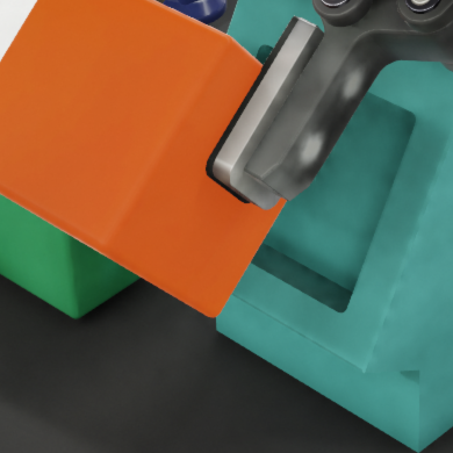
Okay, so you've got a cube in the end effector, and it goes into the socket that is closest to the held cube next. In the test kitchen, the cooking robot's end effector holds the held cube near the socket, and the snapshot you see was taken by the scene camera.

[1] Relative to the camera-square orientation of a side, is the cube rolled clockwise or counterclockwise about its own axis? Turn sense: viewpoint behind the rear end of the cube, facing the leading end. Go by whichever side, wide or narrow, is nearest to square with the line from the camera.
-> counterclockwise
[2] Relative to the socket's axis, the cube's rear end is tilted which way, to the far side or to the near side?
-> near side
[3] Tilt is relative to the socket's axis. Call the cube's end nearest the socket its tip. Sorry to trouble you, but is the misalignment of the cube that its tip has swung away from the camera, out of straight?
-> Yes
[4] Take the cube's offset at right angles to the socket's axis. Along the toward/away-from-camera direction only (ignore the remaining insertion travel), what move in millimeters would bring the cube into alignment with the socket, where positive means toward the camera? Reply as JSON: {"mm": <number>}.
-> {"mm": 1.2}
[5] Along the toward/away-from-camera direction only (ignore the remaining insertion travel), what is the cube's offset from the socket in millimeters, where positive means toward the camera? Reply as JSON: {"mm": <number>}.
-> {"mm": -1.2}
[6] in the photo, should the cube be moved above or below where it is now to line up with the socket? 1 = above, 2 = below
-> 1
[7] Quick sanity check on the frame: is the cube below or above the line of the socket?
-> Below
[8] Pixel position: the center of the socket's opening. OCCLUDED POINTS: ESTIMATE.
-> (301, 176)
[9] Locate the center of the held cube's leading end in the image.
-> (194, 180)
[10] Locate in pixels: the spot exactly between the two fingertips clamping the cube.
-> (135, 155)
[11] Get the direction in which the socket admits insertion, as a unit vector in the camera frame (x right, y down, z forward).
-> [0.64, 0.03, 0.77]
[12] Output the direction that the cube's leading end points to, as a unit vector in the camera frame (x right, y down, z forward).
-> [0.46, 0.32, 0.83]
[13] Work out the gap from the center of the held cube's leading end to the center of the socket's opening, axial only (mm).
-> 38.1 mm
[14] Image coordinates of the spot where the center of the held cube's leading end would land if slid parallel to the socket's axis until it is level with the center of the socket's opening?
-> (296, 187)
